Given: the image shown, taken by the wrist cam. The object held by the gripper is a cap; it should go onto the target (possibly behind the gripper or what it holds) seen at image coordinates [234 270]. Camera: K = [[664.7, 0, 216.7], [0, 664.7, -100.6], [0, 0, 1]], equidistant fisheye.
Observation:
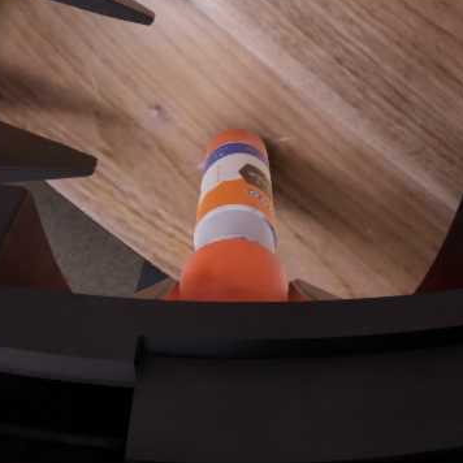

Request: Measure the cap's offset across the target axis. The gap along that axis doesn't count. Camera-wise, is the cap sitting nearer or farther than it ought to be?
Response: nearer
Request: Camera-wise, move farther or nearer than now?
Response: Farther
